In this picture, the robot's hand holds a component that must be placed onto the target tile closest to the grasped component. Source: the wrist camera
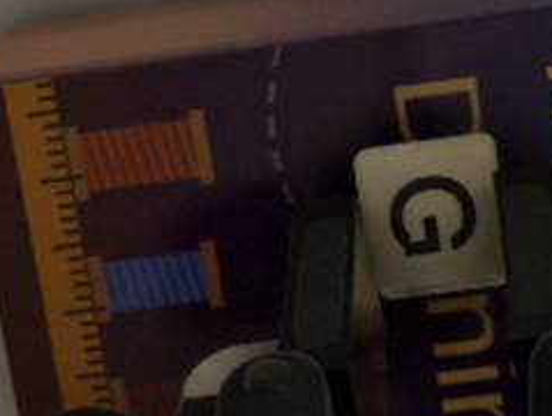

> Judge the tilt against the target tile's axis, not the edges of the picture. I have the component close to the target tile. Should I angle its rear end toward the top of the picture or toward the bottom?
Bottom

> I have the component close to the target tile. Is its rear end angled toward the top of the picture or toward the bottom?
Top

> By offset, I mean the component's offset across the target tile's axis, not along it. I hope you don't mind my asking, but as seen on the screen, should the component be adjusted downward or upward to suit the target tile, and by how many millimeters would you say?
Downward, 4.3 mm
